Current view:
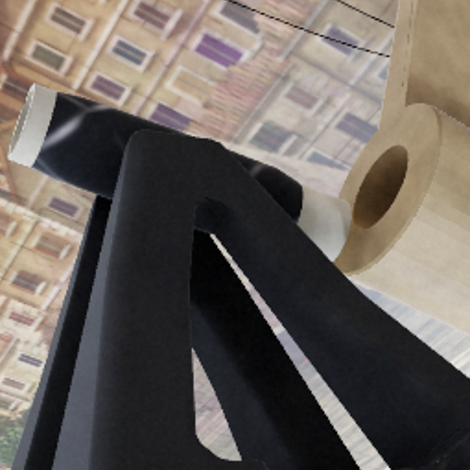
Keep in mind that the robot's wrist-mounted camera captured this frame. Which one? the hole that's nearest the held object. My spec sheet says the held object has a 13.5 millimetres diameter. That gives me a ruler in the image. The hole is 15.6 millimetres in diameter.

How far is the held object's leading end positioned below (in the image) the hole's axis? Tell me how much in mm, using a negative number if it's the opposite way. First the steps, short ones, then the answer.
Leading end at (333, 232), hole at (379, 187)
Gap along the axis ≈ 2.9 mm
Pushed straight in, it lands at (347, 239)
Its miss has a component of 61.6 px down in the image
Scale that way ≈ 5.96 px/mm
Offset = 61.6 / 5.96 = 10.3 mm
=> 10.3
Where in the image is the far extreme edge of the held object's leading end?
(321, 225)
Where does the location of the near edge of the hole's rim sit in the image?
(397, 194)
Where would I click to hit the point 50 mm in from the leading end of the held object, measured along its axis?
(36, 126)
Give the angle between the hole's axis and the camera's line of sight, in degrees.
67°
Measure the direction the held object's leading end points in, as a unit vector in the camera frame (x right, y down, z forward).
[0.85, 0.29, 0.44]
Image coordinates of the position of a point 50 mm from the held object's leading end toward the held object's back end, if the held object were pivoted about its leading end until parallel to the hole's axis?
(50, 91)
